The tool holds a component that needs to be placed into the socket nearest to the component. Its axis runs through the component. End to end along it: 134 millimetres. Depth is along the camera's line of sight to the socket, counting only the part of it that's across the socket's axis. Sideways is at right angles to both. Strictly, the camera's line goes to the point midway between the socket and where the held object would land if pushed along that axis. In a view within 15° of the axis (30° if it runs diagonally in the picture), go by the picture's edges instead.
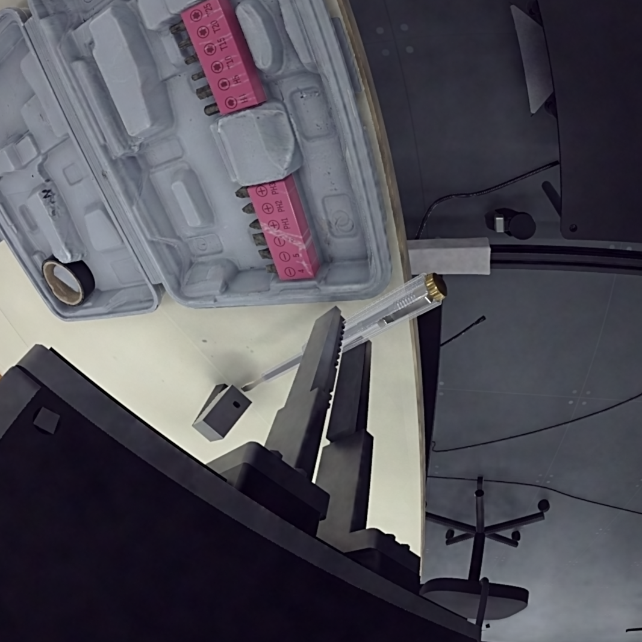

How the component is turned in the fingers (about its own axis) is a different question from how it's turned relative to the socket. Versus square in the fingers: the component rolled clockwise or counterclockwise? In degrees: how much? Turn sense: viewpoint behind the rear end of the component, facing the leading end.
Can't tell exactly from this view: somewhere between 23 degrees clockwise and 14 degrees counterclockwise. A closer look or another angle would help.
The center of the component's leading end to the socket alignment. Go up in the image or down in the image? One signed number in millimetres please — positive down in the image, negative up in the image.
5.9
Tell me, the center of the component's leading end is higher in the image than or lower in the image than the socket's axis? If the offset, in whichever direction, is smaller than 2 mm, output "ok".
Higher
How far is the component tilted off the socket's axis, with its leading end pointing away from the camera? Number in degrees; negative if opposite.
-18
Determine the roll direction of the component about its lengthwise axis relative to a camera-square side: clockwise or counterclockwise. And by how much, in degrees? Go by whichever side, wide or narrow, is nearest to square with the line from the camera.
Can't tell exactly from this view: somewhere between 9 degrees clockwise and 27 degrees counterclockwise. A closer look or another angle would help.
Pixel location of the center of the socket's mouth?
(236, 404)
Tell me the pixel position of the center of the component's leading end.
(242, 390)
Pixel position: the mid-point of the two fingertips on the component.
(343, 332)
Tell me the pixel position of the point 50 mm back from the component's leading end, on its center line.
(297, 360)
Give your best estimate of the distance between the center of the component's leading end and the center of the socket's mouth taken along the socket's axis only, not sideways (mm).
15.8 mm
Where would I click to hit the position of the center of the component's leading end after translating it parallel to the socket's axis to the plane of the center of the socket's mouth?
(235, 394)
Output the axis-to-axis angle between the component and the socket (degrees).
18 degrees
